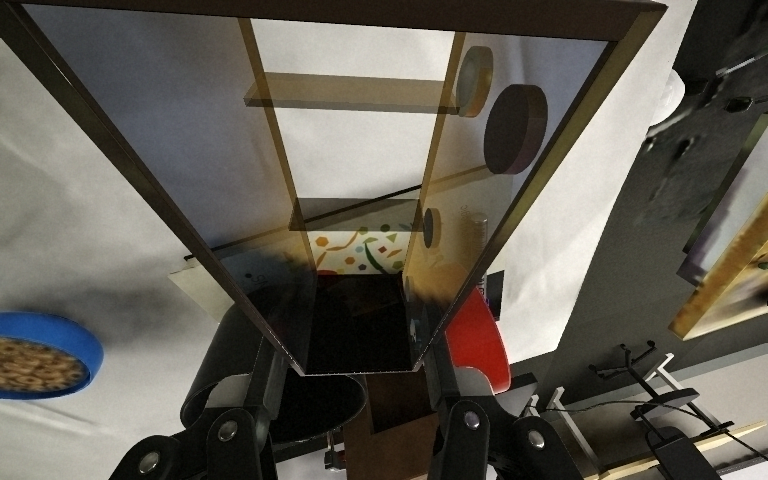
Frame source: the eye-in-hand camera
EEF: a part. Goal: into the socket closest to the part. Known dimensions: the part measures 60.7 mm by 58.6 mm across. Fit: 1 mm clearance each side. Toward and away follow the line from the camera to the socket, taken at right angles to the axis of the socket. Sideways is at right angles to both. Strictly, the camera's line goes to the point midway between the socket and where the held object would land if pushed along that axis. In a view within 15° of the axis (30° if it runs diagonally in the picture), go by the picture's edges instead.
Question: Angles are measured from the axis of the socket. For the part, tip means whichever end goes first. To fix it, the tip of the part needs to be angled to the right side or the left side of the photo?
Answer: It needs to be angled to the right side.

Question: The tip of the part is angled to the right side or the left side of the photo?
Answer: It is angled to the left side.

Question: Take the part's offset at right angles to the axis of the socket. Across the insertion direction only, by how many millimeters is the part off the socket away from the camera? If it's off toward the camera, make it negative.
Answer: -12.7 mm

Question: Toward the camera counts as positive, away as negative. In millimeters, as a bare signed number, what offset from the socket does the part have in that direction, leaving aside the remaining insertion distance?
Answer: 12.7

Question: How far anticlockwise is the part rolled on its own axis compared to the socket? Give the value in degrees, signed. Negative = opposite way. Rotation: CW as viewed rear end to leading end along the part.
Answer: -11

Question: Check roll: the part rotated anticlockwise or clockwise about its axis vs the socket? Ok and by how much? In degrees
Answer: Clockwise, 11°

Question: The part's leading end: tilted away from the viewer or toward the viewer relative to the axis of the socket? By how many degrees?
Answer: Away, 18°

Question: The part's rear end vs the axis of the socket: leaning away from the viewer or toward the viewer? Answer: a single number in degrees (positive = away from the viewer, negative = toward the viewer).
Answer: -18
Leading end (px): (360, 319)
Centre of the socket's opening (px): (396, 386)
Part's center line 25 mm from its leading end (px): (359, 300)
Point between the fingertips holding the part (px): (359, 306)
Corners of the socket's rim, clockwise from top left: (360, 366), (417, 347), (440, 411), (370, 435)
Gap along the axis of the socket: 131.6 mm
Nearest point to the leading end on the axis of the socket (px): (357, 302)
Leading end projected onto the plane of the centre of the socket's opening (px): (400, 401)
